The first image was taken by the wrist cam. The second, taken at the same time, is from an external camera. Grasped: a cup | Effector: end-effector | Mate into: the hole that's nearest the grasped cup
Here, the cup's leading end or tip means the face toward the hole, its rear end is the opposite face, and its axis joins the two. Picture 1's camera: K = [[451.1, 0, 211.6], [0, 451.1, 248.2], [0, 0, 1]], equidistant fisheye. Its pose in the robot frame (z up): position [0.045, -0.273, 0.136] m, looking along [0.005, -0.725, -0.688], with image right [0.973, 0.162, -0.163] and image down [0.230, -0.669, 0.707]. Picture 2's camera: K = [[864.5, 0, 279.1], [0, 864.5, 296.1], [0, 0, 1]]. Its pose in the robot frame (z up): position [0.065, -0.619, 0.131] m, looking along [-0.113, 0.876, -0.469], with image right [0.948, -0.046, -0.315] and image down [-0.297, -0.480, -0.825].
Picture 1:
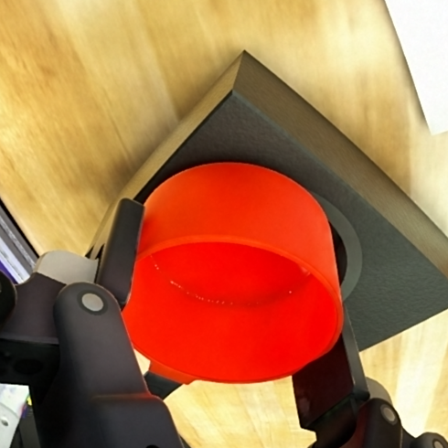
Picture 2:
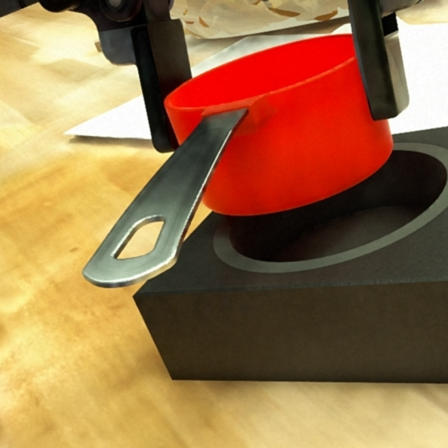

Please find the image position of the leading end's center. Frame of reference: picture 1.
[233, 241]
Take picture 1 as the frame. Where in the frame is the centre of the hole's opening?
[252, 264]
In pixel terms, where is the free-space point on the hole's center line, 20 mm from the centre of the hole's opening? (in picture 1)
[245, 310]
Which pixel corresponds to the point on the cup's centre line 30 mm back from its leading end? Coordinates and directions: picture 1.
[224, 317]
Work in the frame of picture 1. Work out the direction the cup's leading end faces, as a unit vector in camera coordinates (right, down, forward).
[0.12, -0.68, 0.72]
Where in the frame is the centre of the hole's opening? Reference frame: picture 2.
[335, 201]
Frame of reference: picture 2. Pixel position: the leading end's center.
[297, 174]
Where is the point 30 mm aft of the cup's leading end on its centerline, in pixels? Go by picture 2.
[269, 78]
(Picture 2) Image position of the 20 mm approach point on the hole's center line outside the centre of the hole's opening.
[315, 138]
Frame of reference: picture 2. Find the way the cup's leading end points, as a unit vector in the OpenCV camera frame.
[0.28, 0.86, 0.43]
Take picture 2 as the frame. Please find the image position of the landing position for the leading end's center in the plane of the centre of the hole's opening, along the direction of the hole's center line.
[303, 191]
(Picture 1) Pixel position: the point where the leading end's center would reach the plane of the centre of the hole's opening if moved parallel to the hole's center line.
[236, 228]
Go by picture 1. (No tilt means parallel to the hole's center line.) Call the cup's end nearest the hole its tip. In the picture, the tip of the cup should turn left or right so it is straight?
right
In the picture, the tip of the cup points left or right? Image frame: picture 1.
left
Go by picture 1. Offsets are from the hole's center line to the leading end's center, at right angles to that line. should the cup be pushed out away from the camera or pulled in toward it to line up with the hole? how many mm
pushed out away from the camera, 15.8 mm
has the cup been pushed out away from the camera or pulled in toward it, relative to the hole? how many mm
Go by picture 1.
pulled in toward the camera, 15.8 mm
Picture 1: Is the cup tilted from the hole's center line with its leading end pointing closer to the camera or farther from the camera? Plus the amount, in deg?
farther, 2°
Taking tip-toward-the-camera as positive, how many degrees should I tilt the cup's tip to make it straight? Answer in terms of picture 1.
2 degrees
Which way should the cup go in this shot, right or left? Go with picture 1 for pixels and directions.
It should go right.
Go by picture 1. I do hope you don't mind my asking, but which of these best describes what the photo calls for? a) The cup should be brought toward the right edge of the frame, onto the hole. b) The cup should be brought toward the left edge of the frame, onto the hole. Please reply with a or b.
a
